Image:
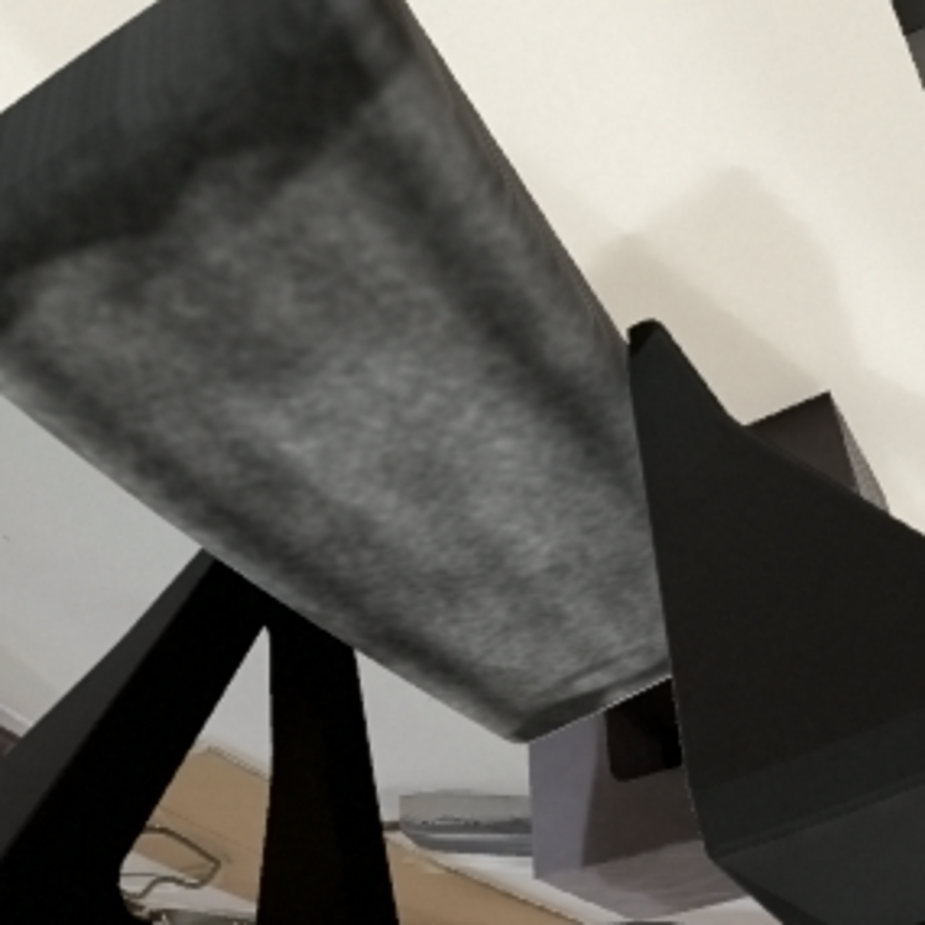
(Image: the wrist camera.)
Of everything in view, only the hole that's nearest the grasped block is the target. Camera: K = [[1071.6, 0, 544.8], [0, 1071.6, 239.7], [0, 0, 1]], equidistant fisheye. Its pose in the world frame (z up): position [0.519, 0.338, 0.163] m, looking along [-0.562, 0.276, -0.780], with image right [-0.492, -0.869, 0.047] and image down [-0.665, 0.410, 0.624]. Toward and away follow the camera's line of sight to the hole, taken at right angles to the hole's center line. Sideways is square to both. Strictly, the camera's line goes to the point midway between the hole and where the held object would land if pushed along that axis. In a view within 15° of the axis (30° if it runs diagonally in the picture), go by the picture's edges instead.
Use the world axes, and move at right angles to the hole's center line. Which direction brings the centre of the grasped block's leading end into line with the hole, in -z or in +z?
-z
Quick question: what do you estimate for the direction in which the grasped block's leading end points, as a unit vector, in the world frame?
[-0.99, 0.08, -0.11]
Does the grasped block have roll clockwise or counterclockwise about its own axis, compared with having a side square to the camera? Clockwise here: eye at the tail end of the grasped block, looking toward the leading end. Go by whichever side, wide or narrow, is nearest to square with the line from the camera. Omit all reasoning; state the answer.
Clockwise
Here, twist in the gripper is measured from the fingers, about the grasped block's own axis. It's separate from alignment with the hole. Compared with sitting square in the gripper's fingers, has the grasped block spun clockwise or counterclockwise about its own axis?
Counterclockwise
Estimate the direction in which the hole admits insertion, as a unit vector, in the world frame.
[-1.00, 0.00, 0.00]
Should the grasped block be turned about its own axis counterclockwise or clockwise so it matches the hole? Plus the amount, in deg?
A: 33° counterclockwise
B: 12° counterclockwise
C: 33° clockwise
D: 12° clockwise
D
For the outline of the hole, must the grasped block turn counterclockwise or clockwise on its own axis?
Clockwise
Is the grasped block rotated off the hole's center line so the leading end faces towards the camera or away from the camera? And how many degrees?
Away, 8°
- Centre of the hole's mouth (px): (725, 699)
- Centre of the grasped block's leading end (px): (631, 638)
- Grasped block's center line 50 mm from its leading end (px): (482, 495)
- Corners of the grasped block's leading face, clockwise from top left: (489, 649), (737, 522), (787, 620), (521, 751)
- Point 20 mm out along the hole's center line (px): (680, 657)
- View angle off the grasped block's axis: 29°
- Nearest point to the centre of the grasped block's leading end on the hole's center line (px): (643, 621)
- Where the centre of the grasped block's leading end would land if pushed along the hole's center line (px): (715, 714)
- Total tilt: 8°
